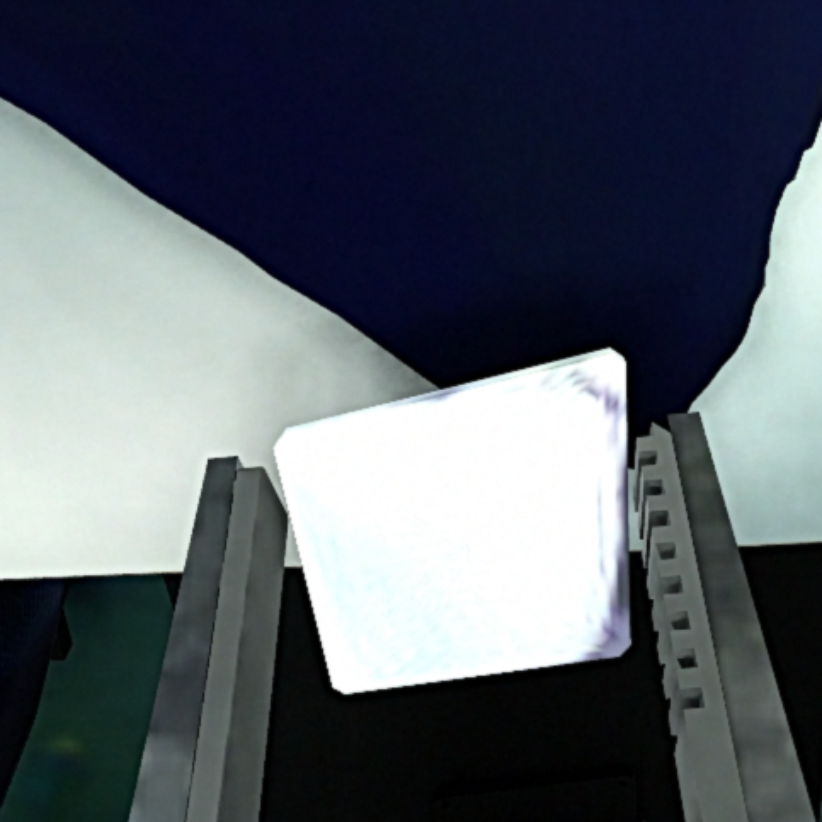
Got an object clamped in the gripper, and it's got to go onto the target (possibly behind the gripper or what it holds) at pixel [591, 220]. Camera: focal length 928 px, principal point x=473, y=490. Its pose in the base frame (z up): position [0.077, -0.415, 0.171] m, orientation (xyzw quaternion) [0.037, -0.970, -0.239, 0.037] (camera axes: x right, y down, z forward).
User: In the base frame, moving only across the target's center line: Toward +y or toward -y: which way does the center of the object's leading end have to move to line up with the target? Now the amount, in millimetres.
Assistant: -y, 33.3 mm
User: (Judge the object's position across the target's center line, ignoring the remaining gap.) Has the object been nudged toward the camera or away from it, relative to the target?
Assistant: Away from it
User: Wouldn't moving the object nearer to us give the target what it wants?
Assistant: Yes
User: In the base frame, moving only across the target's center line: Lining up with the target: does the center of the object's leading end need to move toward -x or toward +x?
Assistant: -x
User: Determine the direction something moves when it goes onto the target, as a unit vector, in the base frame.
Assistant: [0.00, 0.00, -1.00]
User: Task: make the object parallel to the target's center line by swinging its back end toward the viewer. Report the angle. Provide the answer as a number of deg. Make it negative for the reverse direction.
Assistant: -3
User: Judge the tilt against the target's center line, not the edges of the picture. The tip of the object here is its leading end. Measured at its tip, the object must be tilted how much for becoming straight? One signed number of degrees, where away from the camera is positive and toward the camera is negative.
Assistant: -3°
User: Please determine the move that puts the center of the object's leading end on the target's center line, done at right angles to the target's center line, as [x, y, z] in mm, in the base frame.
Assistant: [-16.1, -33.3, 0.0]
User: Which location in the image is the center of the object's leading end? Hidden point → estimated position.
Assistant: x=466, y=529
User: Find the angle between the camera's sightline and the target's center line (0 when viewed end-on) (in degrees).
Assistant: 15°
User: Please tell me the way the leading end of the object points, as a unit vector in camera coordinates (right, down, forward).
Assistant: [0.00, -0.44, 0.90]
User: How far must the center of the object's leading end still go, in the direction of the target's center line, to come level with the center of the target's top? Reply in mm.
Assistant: 30.3 mm
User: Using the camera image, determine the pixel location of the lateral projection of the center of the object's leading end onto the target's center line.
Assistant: x=636, y=277
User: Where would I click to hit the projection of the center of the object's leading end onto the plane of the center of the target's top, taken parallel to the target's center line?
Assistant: x=457, y=430
